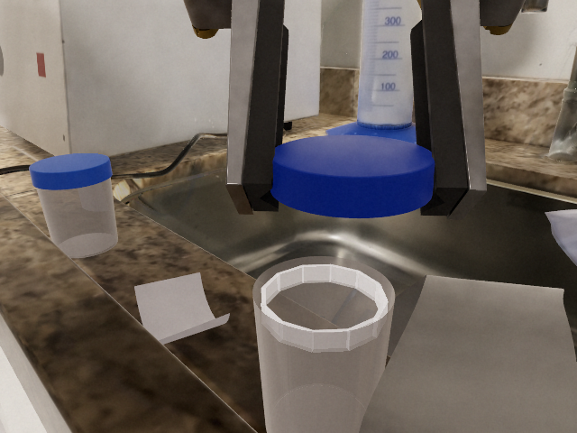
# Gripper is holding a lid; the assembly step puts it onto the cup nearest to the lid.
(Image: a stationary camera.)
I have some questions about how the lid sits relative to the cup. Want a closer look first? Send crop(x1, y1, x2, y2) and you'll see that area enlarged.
crop(220, 80, 530, 390)
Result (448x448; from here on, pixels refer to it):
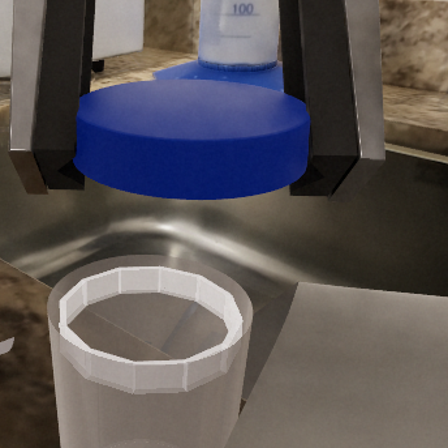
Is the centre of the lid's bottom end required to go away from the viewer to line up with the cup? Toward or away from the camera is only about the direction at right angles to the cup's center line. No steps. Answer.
No
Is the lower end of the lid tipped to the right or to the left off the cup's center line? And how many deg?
0 deg
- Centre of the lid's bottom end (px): [187, 154]
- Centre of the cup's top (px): [148, 309]
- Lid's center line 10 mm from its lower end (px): [189, 105]
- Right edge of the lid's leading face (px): [305, 158]
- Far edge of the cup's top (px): [151, 265]
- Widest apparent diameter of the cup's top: 182 px
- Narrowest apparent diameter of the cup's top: 99 px
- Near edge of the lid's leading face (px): [189, 199]
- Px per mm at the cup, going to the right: 4.6
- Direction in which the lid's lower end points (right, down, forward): [0.01, 0.92, 0.39]
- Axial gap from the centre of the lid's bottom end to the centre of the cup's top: 34.4 mm
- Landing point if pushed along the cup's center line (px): [180, 304]
